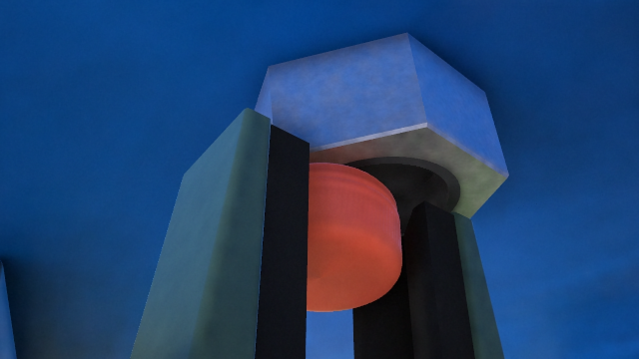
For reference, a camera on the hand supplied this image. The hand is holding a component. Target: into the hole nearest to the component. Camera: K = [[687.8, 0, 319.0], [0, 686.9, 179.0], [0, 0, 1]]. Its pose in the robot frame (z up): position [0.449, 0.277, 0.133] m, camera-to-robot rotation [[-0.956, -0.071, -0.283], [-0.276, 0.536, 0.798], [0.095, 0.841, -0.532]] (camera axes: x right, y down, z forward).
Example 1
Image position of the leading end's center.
[322, 208]

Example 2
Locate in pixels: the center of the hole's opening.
[373, 205]

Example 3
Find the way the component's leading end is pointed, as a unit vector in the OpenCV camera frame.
[0.02, -0.77, 0.64]

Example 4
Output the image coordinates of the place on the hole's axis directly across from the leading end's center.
[376, 222]

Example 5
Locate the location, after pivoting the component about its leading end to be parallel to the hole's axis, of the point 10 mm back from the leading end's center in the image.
[327, 257]

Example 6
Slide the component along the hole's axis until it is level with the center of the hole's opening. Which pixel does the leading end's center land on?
[320, 191]

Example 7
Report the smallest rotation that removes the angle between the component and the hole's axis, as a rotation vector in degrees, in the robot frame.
[-5, -9, 0]

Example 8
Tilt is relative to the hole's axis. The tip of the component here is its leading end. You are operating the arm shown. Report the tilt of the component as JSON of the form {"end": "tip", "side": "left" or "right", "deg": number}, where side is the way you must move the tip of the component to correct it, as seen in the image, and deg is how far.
{"end": "tip", "side": "left", "deg": 6}

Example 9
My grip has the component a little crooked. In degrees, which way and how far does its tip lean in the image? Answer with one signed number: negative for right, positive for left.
-6°

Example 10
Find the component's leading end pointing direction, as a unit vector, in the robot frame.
[-0.15, 0.09, -0.98]

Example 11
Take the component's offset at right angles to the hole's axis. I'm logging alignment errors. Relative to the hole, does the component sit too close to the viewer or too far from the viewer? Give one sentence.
It sits too close to the viewer.

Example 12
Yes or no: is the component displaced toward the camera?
Yes

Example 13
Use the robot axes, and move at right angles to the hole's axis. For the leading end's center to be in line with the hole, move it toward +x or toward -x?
-x

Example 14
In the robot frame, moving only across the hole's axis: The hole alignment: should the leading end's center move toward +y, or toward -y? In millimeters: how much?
3.8 mm +y

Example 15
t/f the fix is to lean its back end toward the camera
false

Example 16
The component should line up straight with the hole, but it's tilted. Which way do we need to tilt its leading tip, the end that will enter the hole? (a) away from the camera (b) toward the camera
b

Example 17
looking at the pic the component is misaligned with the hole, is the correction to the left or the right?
to the right

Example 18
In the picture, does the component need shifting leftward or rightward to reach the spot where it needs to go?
It needs shifting rightward.
